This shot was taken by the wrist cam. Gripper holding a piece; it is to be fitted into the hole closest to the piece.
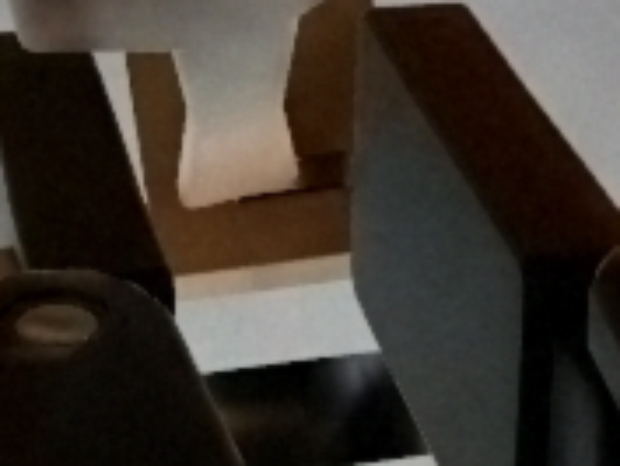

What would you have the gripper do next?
Roll the piece 8 degrees clockwise, as seen from its rear end. Move the piece 5.1 mm to the right and 0.7 mm toward the top of the picture. Then push it straight in.
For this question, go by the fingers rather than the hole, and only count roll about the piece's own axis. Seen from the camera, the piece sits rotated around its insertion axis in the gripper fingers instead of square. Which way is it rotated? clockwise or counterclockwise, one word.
counterclockwise
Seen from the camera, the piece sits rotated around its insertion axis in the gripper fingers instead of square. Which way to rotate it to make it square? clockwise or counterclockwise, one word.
clockwise
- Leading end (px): (237, 182)
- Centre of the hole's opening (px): (290, 176)
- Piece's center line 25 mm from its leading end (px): (236, 154)
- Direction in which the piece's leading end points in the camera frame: [0.15, 0.20, 0.97]
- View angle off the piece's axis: 6 degrees
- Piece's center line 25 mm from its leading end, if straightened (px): (230, 153)
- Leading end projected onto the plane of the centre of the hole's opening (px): (238, 184)
